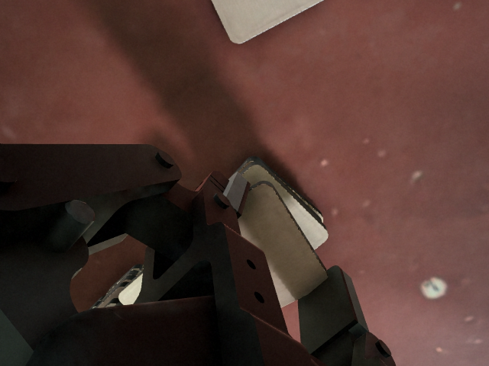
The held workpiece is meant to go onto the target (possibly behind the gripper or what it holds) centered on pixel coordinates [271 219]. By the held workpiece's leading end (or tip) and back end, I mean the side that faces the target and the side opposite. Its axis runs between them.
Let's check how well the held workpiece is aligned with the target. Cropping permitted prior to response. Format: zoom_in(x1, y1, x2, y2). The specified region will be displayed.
zoom_in(110, 100, 370, 360)
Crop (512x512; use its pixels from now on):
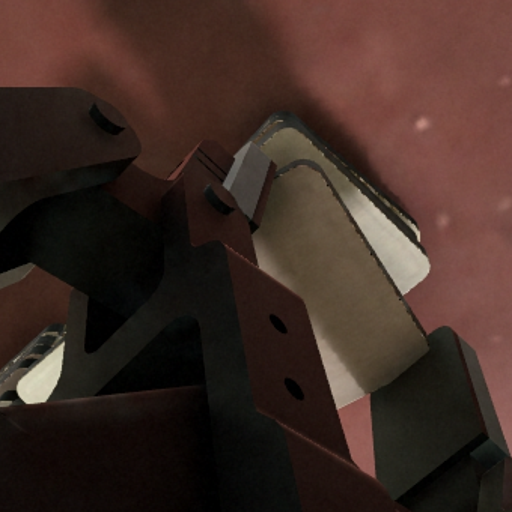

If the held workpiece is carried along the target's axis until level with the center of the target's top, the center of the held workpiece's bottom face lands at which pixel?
(315, 239)

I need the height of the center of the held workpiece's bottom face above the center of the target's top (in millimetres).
22.3

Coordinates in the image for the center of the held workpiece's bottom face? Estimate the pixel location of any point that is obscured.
(312, 285)

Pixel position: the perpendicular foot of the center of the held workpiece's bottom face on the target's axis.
(315, 282)

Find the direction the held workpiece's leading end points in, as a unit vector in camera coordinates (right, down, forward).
[0.09, -0.27, 0.96]

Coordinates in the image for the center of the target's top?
(318, 236)

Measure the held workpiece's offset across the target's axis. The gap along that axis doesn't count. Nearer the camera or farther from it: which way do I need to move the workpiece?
Nearer the camera.

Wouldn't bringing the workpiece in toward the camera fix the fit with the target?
Yes

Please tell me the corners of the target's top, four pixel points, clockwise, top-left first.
(197, 204), (289, 118), (439, 267), (344, 343)

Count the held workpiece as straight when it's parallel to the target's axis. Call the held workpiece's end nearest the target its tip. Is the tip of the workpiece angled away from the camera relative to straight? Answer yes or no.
yes

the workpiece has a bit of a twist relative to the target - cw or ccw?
cw

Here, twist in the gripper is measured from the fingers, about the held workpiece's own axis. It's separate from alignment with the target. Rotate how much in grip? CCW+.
+14°
